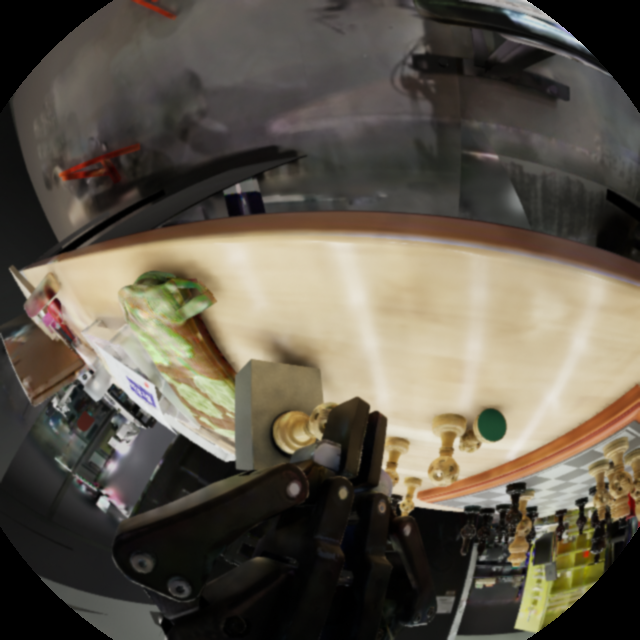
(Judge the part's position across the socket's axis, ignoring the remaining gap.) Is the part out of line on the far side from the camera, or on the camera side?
On the camera side, 1.7 mm.
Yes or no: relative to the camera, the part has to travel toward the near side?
No
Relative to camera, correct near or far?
Far
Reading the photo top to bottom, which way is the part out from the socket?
Toward the top
